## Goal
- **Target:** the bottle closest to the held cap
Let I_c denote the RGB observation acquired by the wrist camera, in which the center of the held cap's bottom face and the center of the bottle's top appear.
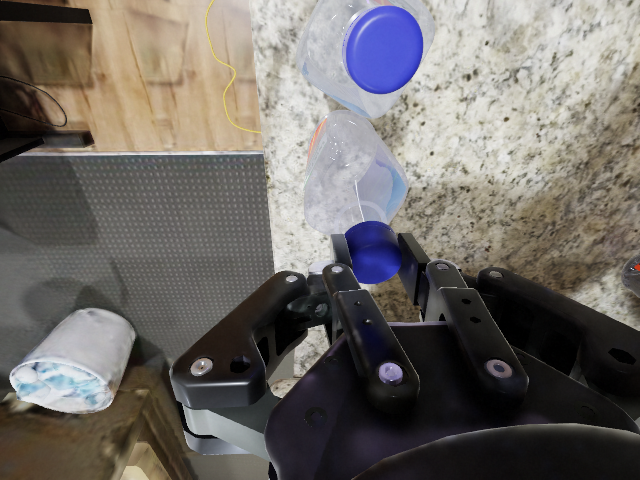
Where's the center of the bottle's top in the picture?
x=363, y=238
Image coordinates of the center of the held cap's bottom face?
x=368, y=243
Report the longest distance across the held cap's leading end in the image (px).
57 px
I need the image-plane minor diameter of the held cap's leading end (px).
43 px
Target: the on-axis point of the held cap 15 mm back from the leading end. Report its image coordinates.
x=372, y=262
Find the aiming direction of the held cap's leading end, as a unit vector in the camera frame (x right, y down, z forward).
[-0.03, -0.63, 0.78]
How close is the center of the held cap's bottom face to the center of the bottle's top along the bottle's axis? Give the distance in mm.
6.1 mm
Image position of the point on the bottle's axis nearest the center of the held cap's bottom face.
x=364, y=244
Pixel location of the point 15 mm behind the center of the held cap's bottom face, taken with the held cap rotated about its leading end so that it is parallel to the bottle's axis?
x=372, y=259
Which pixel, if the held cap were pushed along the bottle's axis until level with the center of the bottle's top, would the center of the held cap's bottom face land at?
x=366, y=237
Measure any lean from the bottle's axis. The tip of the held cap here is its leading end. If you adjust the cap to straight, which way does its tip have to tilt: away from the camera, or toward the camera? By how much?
Away from the camera, 5.2 degrees
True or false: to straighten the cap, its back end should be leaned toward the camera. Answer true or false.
true
